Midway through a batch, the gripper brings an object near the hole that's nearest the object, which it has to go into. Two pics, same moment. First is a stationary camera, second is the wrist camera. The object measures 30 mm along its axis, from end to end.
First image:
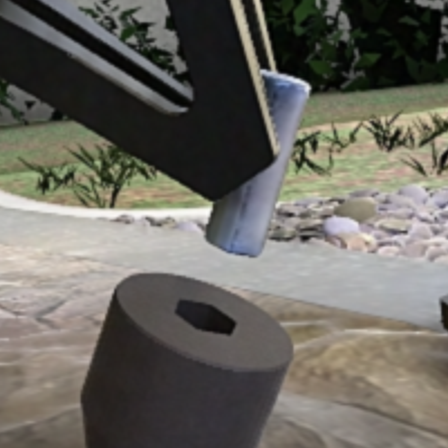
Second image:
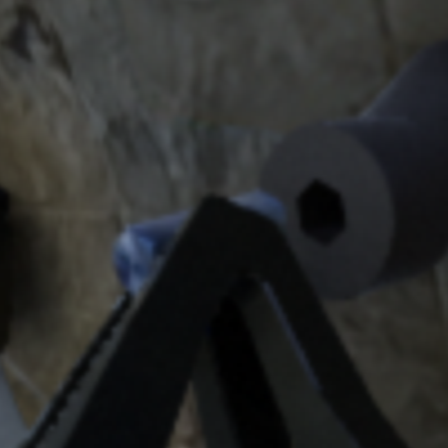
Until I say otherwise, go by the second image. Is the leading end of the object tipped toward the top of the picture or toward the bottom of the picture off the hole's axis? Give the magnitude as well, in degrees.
up, 4°

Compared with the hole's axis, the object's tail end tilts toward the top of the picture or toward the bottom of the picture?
down
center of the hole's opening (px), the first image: [204, 316]
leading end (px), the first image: [233, 246]
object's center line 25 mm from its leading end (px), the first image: [273, 104]
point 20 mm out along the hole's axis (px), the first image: [242, 212]
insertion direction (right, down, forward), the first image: [-0.29, 0.92, 0.25]
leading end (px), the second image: [267, 221]
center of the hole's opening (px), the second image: [320, 213]
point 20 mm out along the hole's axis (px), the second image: [242, 229]
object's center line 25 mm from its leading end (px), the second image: [157, 256]
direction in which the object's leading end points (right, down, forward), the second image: [0.63, -0.18, 0.76]
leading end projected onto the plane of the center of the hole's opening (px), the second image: [320, 209]
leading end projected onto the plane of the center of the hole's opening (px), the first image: [207, 318]

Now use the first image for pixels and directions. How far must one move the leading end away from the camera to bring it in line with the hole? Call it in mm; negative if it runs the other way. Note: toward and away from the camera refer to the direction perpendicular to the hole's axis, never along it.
0.3
